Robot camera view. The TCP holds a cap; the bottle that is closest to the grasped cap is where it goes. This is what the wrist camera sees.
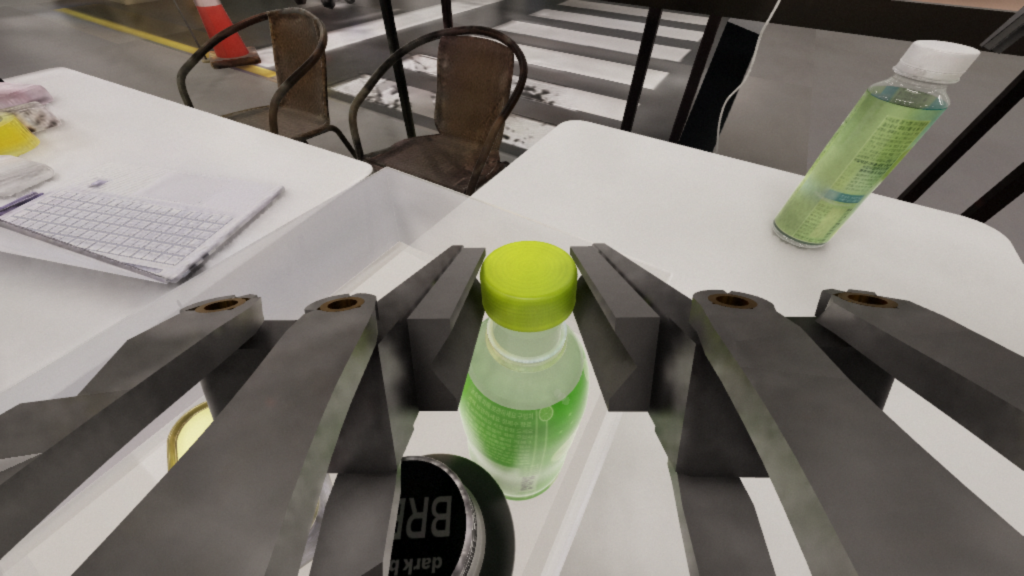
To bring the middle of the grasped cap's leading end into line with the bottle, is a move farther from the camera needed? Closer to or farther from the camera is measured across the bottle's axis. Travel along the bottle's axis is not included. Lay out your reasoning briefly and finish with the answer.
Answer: Leading end at (528, 297), bottle at (528, 308)
Gap along the axis ≈ 9.4 mm
Pushed straight on, it lands at (527, 314)
Its miss has a component of 6.0 px closer to the camera
Scale that way ≈ 2.24 px/mm
Offset = 6.0 / 2.24 = 2.7 mm
=> Yes
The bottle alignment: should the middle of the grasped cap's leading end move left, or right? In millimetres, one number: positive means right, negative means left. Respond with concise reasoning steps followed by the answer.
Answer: Leading end at (528, 297), bottle at (528, 308)
Gap along the axis ≈ 9.4 mm
Pushed straight on, it lands at (527, 314)
Its miss has a component of 0.8 px left
Scale that way ≈ 2.85 px/mm
Offset = 0.8 / 2.85 = 0.3 mm
=> 0.3
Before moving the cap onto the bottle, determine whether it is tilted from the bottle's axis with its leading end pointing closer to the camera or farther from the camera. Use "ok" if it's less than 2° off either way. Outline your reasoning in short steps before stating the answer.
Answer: Leading end at (528, 297)
10 mm back along its center line: (528, 273)
If it were straight, that would be at (530, 275)
The difference has a component of 2.3 px farther from the camera
At about 2.32 px/mm, that's 2.3 / 2.32 = 1.0 mm
Its tail end leans asin(1.0 / 10) = 6° that way, so its leading end points closer to the camera
=> Closer
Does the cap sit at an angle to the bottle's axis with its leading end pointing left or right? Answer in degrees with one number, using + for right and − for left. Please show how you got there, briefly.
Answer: Leading end at (528, 297)
10 mm back along its center line: (528, 273)
If it were straight, that would be at (530, 275)
The difference has a component of 2.1 px left
At about 3.25 px/mm, that's 2.1 / 3.25 = 0.6 mm
Its tail end leans asin(0.6 / 10) = 3° that way, so its leading end points right
=> 3
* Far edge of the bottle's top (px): (530, 282)
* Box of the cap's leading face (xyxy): [482, 268, 575, 332]
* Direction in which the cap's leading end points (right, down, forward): [0.04, 0.74, 0.67]
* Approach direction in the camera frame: [-0.02, 0.67, 0.74]
